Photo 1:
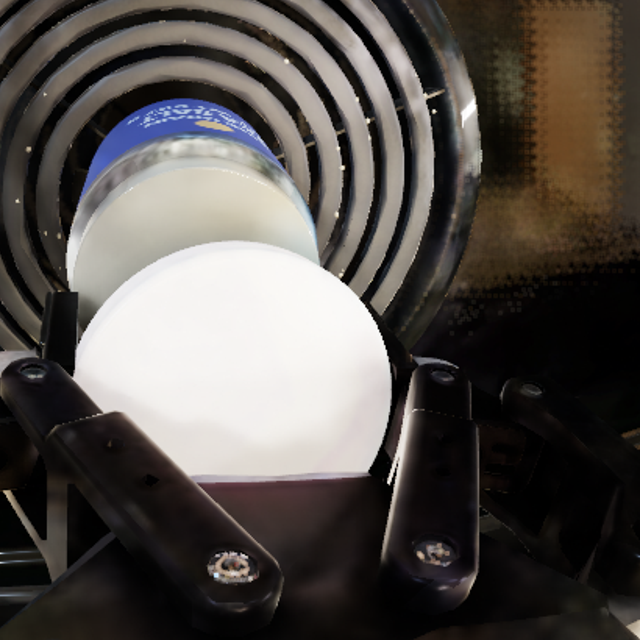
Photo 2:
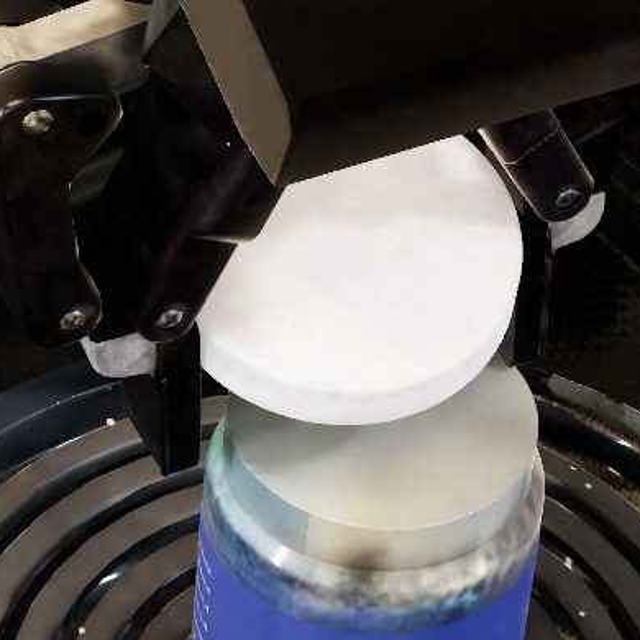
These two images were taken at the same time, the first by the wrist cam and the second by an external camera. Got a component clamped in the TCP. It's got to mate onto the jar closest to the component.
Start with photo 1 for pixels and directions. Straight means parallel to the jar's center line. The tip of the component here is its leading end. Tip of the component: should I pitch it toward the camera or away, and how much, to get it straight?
Toward, 12°

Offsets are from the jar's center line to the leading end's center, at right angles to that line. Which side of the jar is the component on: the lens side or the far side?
the far side

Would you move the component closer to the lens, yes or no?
Yes

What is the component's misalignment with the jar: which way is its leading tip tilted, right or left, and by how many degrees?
Left, 8 degrees

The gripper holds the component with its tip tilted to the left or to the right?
The tip is tilted to the left.

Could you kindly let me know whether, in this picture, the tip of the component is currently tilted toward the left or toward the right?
The tip is tilted toward the left.

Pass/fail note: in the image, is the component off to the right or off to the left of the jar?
Off to the right

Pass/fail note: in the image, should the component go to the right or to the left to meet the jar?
To the left

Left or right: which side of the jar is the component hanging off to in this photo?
right
